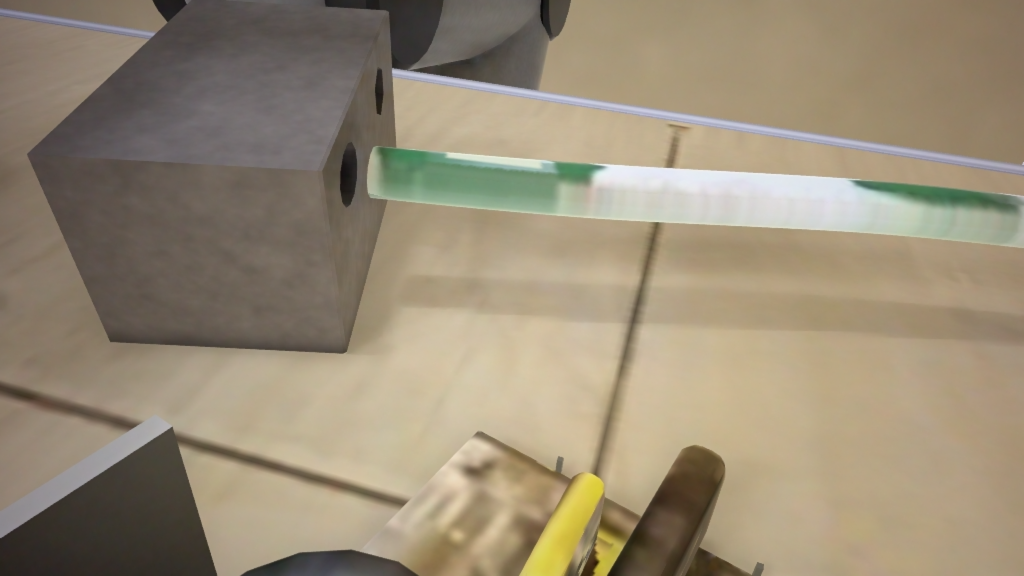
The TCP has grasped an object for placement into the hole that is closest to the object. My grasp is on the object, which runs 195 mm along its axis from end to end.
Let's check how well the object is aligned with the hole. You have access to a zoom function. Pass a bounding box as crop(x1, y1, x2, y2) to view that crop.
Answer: crop(230, 90, 540, 400)
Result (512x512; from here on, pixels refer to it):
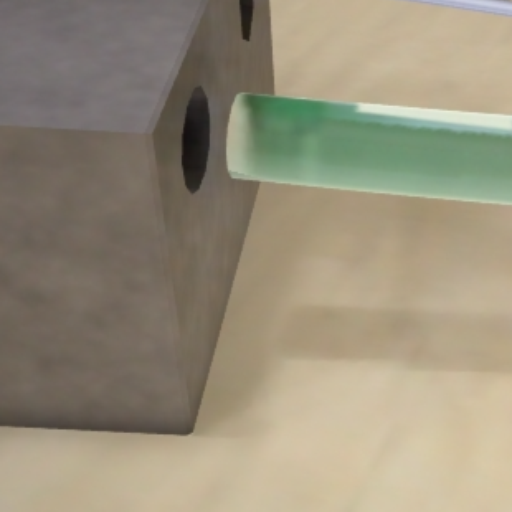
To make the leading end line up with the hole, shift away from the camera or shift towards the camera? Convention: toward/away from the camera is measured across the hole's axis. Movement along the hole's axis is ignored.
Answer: Towards
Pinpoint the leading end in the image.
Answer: (235, 135)
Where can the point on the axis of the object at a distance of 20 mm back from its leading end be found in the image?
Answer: (420, 150)
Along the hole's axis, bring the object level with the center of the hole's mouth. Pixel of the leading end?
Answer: (207, 133)
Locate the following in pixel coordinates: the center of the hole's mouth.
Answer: (196, 140)
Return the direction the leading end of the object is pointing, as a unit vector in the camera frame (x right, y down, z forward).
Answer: [-1.00, -0.08, -0.03]
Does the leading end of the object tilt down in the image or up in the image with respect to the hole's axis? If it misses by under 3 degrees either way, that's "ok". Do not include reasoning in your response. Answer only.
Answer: ok
